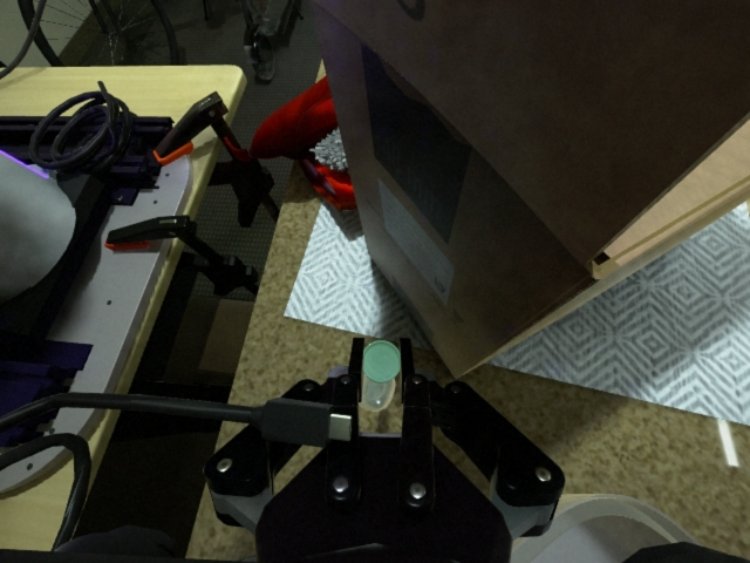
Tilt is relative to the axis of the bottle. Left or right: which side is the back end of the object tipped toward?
Right

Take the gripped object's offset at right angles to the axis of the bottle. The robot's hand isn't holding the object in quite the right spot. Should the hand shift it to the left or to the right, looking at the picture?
It should shift it to the left.

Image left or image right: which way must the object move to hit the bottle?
Image left

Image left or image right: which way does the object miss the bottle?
Image right

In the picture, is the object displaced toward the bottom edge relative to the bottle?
No
